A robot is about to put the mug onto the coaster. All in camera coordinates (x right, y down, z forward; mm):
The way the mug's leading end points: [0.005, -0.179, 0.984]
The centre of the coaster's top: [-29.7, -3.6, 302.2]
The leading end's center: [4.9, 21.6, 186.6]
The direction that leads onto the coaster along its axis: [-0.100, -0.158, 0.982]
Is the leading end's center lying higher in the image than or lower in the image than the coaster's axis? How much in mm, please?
Lower, 6.5 mm
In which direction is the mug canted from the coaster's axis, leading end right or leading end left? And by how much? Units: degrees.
Right, 6 degrees
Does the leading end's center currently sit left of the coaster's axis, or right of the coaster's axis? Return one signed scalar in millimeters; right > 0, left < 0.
22.6
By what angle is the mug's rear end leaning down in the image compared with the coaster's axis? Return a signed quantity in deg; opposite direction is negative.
1
